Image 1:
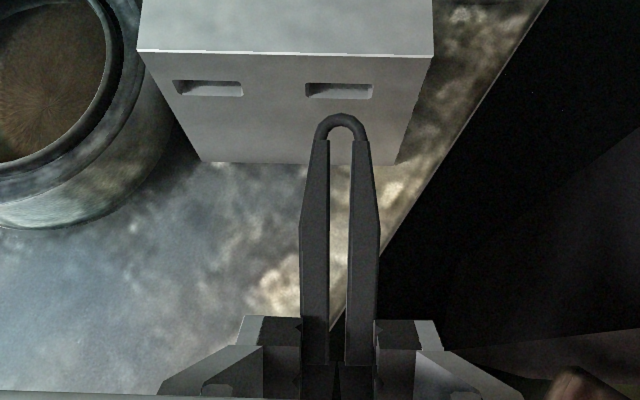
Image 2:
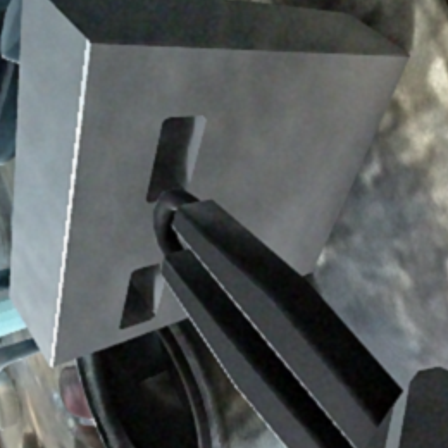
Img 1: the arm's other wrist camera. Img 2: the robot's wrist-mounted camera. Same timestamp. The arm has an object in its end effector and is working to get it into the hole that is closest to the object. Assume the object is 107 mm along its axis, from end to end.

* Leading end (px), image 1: [341, 113]
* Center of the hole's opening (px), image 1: [338, 91]
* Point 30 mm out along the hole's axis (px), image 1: [337, 181]
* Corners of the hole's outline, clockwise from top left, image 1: [304, 82], [374, 83], [371, 99], [305, 98]
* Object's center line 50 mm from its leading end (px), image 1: [338, 286]
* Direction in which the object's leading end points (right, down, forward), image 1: [0.03, -0.96, 0.28]
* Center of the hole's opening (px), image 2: [175, 160]
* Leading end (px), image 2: [158, 203]
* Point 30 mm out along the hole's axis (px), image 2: [259, 250]
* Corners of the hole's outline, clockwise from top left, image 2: [162, 117], [207, 115], [187, 196], [144, 204]
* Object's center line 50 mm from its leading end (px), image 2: [333, 408]
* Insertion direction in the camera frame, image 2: [-0.66, -0.61, 0.44]
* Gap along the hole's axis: 12.9 mm
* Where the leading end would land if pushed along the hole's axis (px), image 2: [124, 164]
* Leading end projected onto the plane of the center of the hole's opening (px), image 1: [341, 73]
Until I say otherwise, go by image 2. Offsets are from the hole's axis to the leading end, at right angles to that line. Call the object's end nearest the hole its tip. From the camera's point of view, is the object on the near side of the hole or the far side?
The near side.
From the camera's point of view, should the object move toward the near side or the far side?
Toward the far side.
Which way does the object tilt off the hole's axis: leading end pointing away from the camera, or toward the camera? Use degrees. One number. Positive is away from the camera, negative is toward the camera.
0
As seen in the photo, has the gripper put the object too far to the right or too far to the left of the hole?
It has put it too far to the left.
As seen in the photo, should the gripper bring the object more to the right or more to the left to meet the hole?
It should bring it more to the right.
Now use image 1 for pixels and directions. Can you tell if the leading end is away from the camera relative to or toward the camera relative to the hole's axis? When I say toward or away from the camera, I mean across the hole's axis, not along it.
Toward
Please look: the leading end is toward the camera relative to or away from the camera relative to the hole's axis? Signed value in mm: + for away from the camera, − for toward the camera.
-11.4
